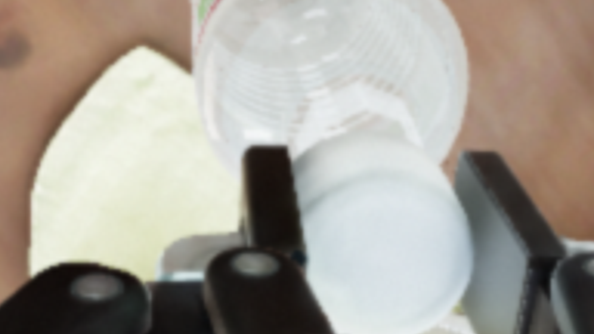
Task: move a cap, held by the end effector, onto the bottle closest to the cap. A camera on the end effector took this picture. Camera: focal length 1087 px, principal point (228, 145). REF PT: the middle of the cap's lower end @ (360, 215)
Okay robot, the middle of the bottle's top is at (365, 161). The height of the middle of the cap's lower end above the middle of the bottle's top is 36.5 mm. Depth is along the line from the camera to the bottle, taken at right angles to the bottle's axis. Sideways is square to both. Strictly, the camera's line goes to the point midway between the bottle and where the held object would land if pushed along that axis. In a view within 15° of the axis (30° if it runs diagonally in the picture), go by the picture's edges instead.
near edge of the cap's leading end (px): (326, 136)
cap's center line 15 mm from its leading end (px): (376, 258)
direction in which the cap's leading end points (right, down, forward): [-0.04, -0.36, 0.93]
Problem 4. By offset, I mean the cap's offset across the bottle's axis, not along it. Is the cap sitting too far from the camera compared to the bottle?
No
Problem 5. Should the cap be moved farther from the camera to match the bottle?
Yes
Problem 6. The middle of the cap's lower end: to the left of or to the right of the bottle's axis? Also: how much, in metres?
left, 0.0045 m
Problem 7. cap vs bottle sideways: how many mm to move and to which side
4.5 mm, right
